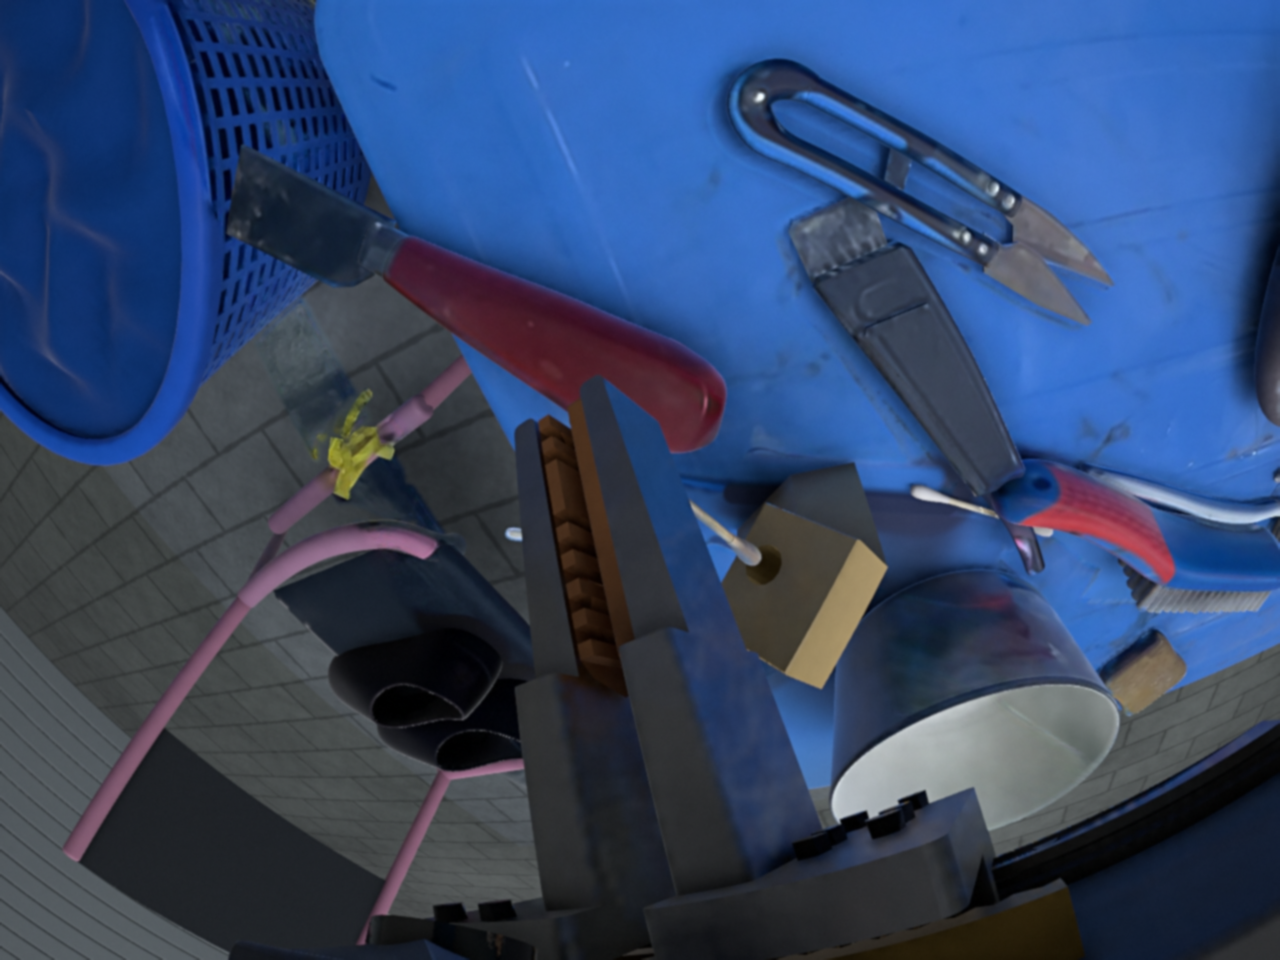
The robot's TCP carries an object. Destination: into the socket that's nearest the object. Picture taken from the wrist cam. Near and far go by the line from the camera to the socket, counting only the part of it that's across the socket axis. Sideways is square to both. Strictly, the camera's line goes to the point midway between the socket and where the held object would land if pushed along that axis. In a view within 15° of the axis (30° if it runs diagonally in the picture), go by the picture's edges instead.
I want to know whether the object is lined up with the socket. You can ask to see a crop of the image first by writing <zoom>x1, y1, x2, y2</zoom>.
<zoom>680, 440, 870, 630</zoom>
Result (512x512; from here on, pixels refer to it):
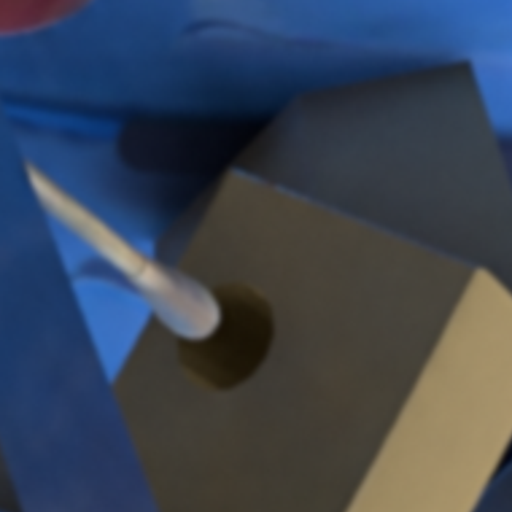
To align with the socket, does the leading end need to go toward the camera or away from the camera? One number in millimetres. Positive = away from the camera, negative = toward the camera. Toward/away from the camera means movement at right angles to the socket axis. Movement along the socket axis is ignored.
2
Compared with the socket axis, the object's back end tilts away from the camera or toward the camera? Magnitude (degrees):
toward, 8.1°
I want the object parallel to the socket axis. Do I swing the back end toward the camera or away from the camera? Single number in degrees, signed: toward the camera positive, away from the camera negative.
-8.1
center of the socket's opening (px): (225, 336)
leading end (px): (204, 321)
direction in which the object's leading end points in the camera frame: [0.53, 0.41, 0.74]
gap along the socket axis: 7 mm
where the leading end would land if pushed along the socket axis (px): (242, 347)
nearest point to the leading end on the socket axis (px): (186, 310)
